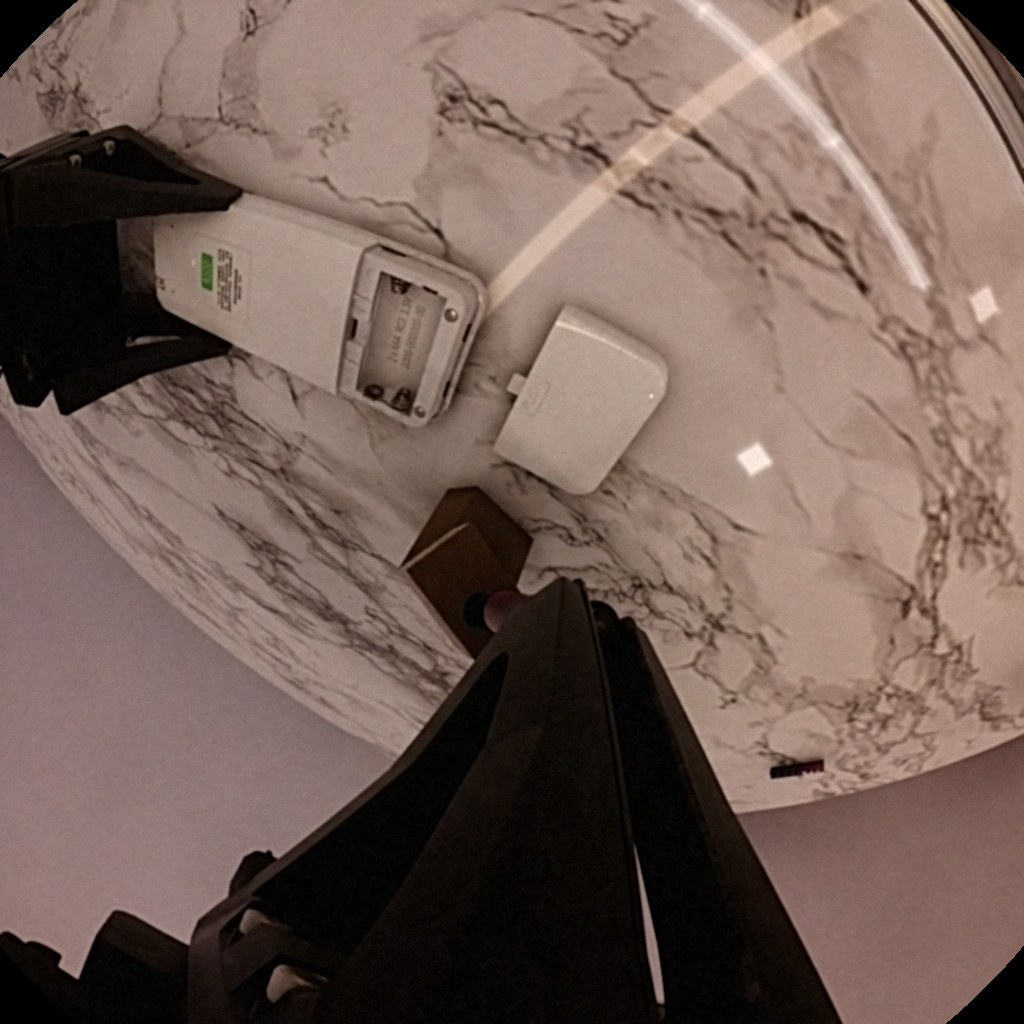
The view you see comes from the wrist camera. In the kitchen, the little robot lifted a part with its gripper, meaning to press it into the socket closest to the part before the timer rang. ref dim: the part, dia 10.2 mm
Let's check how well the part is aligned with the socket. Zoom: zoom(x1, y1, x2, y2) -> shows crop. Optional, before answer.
zoom(390, 530, 530, 670)
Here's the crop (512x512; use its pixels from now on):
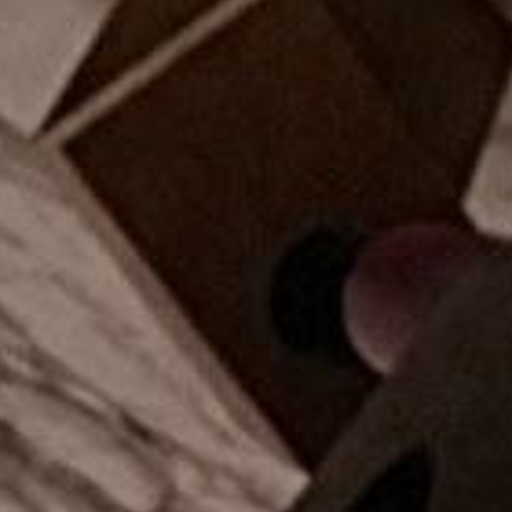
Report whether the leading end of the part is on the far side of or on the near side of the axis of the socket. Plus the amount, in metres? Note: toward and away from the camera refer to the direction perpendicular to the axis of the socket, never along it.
Near side, 0.003 m
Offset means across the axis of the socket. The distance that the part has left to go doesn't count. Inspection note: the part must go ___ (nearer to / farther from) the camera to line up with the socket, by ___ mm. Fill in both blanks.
Farther from, 3 mm
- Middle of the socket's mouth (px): (340, 297)
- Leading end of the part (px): (413, 301)
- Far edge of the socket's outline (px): (406, 314)
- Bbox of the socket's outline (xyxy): [271, 226, 408, 368]
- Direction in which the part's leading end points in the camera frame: [-0.35, 0.12, 0.93]
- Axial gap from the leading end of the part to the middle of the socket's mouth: 0.027 m
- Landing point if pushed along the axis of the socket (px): (305, 274)
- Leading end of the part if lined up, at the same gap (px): (455, 329)
